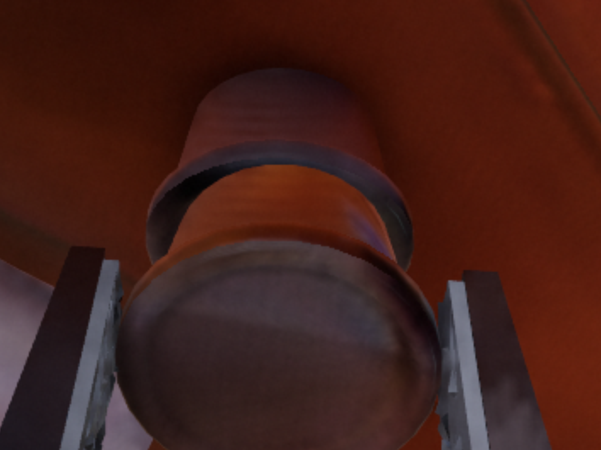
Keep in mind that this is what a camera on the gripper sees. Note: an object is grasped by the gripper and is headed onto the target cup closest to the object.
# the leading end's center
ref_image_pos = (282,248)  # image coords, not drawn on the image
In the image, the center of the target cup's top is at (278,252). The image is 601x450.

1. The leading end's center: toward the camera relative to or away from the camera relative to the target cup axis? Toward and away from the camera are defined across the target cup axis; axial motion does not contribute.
Toward

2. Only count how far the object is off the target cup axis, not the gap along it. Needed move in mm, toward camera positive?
-11.6 mm

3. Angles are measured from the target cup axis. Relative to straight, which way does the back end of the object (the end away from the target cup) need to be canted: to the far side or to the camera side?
Far side

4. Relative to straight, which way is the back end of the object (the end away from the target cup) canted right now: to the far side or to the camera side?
Camera side
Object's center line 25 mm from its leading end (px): (277,371)
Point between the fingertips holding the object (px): (280,312)
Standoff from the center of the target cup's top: 8.1 mm
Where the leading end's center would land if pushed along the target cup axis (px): (284,203)
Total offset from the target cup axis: 11.6 mm
